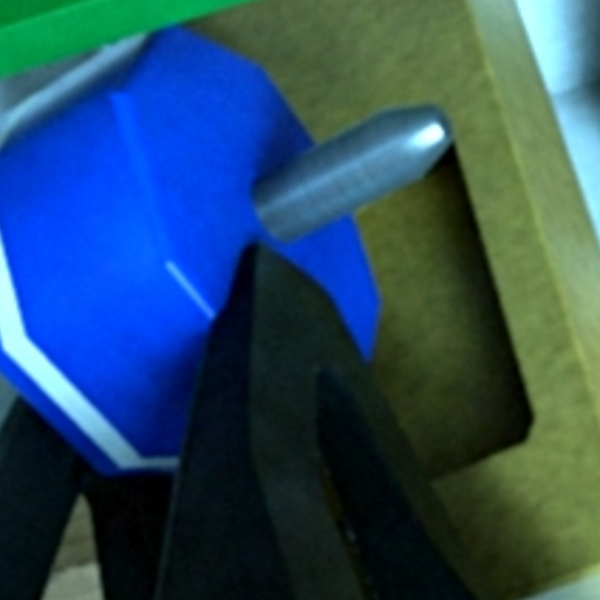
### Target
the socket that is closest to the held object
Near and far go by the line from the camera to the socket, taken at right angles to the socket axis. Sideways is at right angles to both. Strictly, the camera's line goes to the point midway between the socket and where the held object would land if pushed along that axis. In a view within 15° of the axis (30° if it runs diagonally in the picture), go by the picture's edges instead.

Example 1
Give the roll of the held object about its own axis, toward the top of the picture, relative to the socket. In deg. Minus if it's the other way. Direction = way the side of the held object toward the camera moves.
-2
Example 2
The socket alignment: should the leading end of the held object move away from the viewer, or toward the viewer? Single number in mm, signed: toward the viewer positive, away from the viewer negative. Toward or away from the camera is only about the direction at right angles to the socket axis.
13
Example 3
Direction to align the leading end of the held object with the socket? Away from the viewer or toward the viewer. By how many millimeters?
toward, 13 mm
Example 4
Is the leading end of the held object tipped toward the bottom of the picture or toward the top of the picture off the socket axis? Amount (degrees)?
up, 10°
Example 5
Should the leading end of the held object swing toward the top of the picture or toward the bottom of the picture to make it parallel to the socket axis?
down
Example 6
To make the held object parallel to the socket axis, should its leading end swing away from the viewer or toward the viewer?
toward
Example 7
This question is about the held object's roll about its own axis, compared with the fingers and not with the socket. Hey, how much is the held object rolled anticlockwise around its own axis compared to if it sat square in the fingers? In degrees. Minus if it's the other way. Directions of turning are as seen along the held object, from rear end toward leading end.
-1
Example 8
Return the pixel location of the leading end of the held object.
[283, 280]
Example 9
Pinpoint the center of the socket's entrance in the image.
[379, 308]
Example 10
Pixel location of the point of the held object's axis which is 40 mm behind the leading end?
[74, 234]
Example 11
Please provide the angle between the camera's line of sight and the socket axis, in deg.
38°
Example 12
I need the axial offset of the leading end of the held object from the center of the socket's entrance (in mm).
3 mm
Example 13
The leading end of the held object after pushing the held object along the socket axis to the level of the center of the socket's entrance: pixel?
[296, 289]
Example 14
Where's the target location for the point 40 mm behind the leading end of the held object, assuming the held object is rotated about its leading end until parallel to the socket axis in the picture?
[60, 139]
